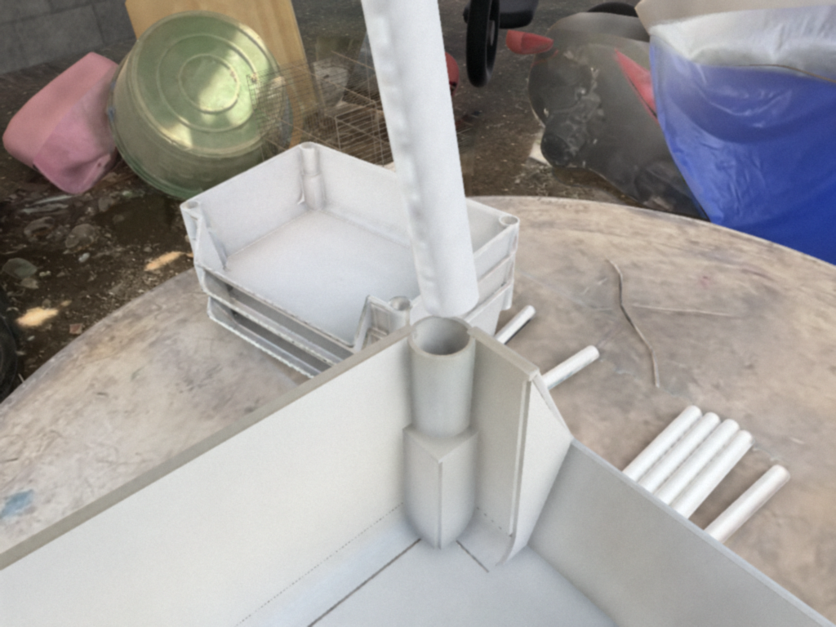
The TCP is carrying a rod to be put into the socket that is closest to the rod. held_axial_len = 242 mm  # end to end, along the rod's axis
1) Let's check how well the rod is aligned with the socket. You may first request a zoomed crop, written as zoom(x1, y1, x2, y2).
zoom(320, 100, 650, 430)
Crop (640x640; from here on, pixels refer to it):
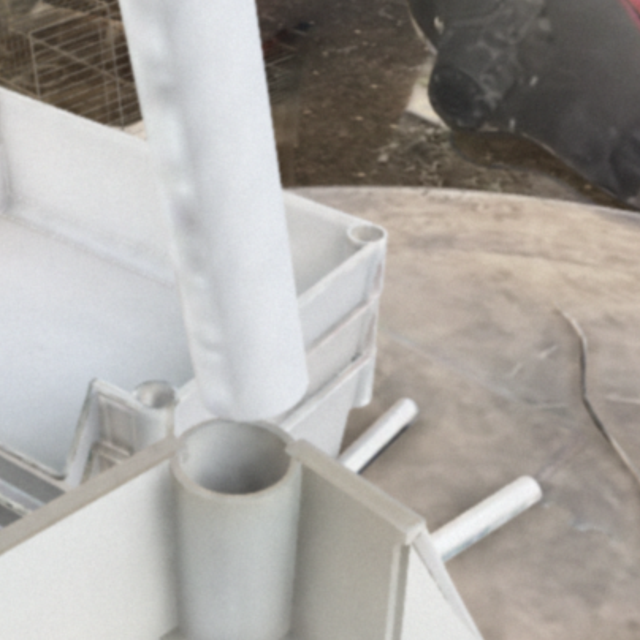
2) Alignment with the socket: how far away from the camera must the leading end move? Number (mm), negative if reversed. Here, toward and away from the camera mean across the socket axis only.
1.8
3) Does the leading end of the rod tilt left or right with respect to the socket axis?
right
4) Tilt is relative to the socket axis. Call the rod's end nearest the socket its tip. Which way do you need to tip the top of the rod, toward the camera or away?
toward
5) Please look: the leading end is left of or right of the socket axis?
right
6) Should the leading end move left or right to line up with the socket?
left
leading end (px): (253, 389)
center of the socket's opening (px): (235, 457)
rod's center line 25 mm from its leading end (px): (224, 218)
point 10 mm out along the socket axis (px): (235, 399)
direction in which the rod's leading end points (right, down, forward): [0.17, 0.80, 0.58]
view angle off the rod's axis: 55.0°
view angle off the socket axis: 49.5°
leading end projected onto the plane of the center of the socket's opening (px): (252, 466)
